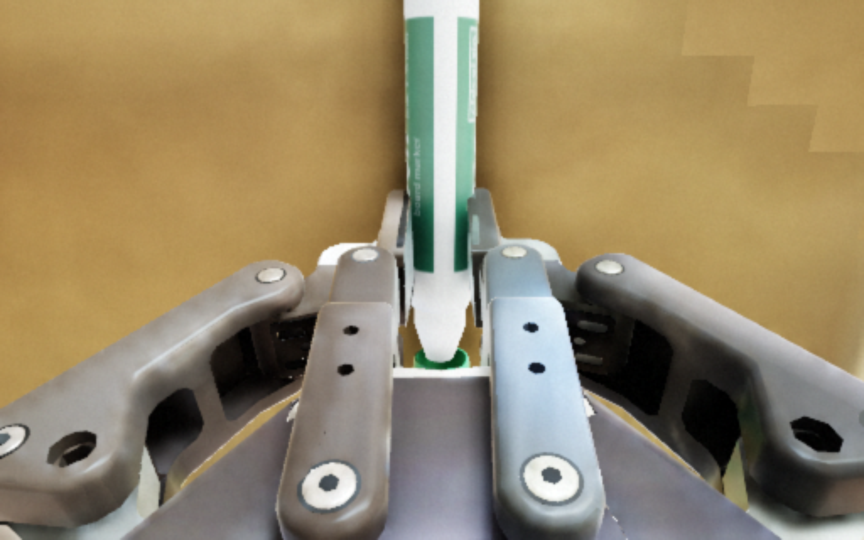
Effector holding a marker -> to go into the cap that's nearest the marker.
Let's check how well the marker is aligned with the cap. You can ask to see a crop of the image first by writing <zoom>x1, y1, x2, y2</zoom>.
<zoom>320, 200, 540, 420</zoom>
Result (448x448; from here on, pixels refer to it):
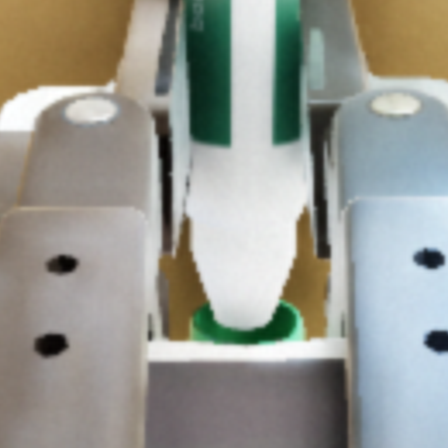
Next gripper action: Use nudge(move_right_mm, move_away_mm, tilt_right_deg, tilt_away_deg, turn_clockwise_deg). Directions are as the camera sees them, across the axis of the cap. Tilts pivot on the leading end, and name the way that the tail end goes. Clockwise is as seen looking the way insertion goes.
nudge(0.5, -0.3, 0, -1, 0)
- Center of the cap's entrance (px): [246, 319]
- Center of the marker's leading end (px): [243, 316]
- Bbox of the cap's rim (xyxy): [195, 296, 297, 344]
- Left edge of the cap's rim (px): [195, 318]
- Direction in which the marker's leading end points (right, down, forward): [0.00, 0.95, 0.31]
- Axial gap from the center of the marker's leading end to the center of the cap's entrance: 0.3 mm
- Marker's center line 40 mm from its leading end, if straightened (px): [245, 44]
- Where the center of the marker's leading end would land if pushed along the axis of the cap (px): [243, 318]
